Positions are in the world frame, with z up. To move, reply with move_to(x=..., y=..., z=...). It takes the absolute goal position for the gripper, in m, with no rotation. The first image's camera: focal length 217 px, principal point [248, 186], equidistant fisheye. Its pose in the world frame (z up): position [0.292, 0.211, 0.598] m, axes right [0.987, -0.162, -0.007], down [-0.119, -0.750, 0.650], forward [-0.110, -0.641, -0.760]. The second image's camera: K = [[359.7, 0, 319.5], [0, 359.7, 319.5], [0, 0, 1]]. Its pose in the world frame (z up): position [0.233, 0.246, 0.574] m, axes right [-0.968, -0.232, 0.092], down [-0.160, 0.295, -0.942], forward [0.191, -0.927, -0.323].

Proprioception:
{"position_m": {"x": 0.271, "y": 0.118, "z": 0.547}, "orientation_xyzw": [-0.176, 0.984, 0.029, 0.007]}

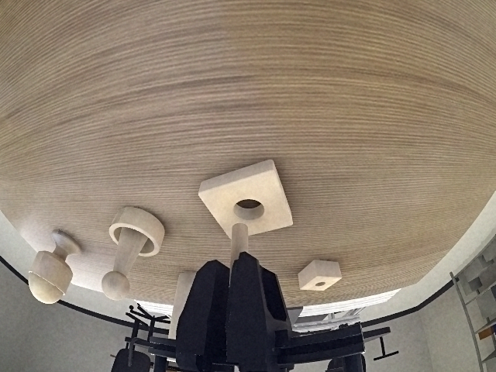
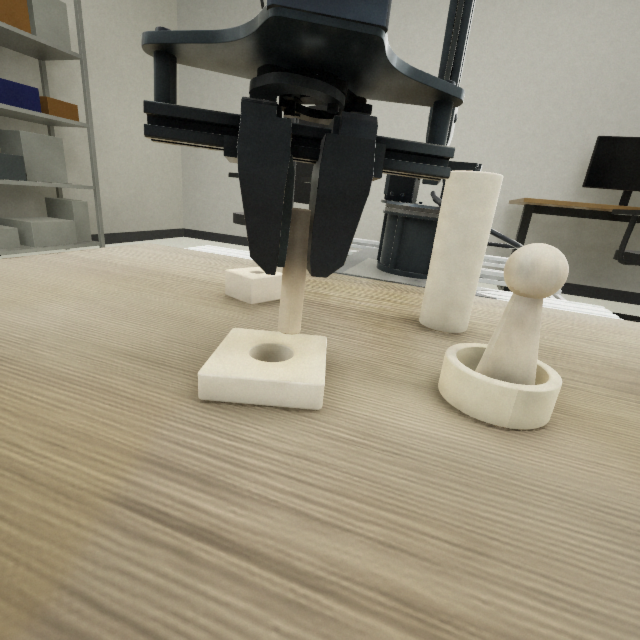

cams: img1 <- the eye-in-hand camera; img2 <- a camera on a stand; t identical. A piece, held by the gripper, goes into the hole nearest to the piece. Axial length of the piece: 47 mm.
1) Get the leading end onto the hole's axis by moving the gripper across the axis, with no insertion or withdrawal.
move_to(x=0.276, y=0.122, z=0.547)
